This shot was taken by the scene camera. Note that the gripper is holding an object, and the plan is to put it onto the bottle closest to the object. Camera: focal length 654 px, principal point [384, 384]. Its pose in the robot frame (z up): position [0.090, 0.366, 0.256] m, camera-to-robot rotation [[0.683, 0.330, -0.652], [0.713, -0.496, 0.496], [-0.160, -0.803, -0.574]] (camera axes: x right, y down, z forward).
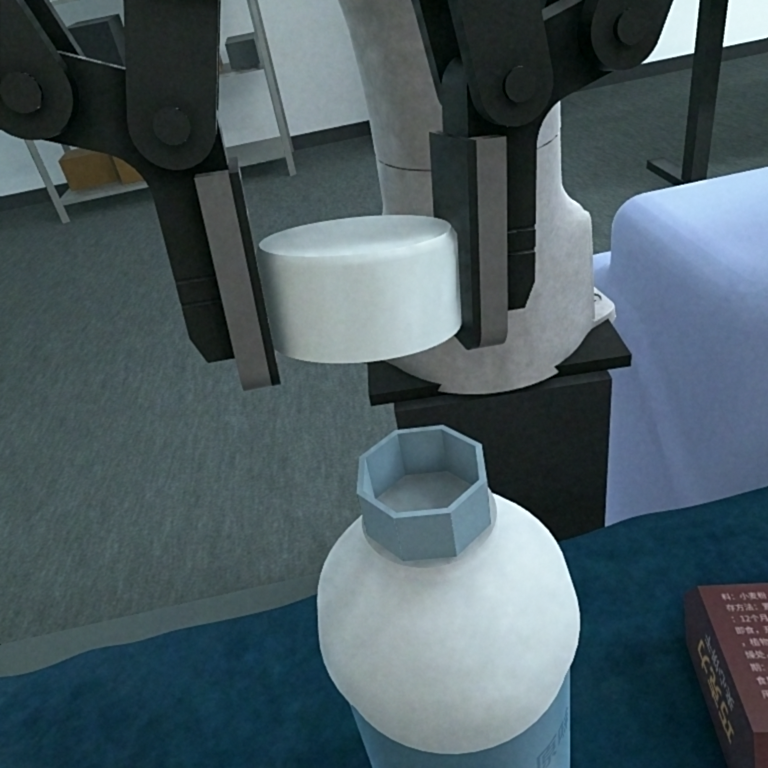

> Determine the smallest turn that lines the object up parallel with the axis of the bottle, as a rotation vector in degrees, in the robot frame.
[11, 6, 0]
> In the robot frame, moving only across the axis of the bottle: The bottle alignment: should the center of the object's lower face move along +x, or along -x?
+x
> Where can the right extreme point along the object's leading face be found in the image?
[460, 316]
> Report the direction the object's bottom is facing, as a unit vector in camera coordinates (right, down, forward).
[0.09, 0.91, 0.40]
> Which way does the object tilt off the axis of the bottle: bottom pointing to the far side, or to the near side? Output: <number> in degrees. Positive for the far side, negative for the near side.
-11.3
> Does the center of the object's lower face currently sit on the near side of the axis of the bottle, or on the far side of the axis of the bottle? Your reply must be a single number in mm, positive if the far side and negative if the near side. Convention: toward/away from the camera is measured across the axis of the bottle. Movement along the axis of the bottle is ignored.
-0.8
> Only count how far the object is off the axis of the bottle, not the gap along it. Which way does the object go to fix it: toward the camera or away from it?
Away from the camera, 0.8 mm.
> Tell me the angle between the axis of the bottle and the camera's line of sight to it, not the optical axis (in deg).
47.2°
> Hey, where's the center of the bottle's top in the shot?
[420, 468]
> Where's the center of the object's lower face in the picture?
[365, 326]
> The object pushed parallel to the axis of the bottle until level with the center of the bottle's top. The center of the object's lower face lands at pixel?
[396, 475]
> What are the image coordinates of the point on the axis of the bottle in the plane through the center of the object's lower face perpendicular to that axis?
[393, 319]
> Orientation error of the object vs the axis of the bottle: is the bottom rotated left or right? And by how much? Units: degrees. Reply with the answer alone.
Left, 5.0°
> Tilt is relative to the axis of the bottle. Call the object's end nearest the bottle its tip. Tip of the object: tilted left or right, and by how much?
Left by 5.0°
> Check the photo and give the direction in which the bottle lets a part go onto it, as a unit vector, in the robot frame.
[0.00, 0.00, -1.00]
